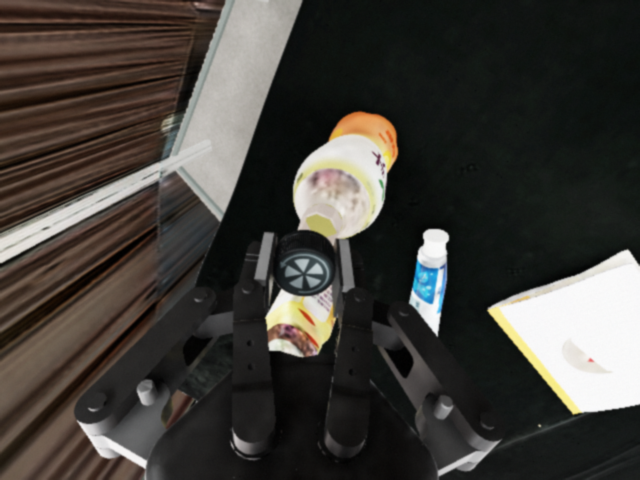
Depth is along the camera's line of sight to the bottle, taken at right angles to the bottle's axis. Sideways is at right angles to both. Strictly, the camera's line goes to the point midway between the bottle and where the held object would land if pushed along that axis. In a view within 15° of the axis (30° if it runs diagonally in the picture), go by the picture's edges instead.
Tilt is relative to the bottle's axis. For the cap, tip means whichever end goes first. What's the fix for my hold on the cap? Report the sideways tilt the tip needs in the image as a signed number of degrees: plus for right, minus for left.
15°

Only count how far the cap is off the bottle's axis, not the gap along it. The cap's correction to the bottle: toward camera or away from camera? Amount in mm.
Away from camera, 1.4 mm.

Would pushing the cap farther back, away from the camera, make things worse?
No
